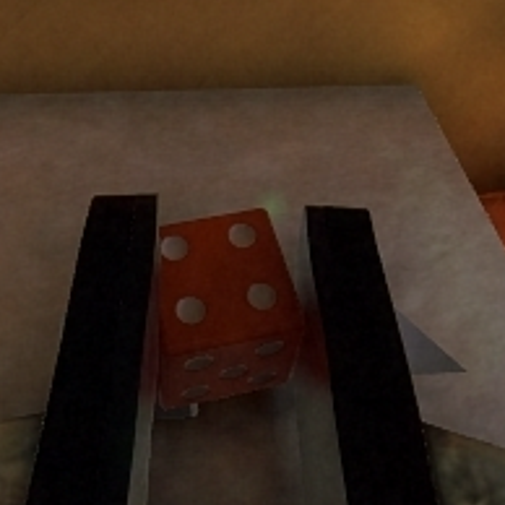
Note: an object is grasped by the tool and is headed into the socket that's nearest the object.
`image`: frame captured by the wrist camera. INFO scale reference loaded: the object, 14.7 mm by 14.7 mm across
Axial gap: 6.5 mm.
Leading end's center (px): (210, 338)
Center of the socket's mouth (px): (125, 361)
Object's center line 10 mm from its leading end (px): (215, 296)
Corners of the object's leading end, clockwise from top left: (135, 294), (254, 271), (290, 385), (161, 413)
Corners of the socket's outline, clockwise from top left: (60, 312), (186, 306), (199, 417), (55, 425)
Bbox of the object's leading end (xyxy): [135, 271, 290, 413]
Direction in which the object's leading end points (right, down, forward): [-0.03, 0.63, 0.78]
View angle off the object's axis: 26 degrees
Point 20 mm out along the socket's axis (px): (122, 245)
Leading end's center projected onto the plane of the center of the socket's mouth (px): (207, 372)
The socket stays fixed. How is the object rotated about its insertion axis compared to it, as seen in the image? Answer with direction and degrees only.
counterclockwise 9 degrees
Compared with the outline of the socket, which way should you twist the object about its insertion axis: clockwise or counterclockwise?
Twist it clockwise.
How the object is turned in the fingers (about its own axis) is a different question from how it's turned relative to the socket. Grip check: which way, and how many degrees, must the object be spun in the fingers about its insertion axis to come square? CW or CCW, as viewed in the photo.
CW 15°
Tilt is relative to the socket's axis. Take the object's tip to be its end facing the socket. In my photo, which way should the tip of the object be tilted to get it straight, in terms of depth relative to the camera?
Toward the camera
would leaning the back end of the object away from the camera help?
yes
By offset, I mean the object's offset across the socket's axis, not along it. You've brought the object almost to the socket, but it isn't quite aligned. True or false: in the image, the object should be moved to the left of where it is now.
True
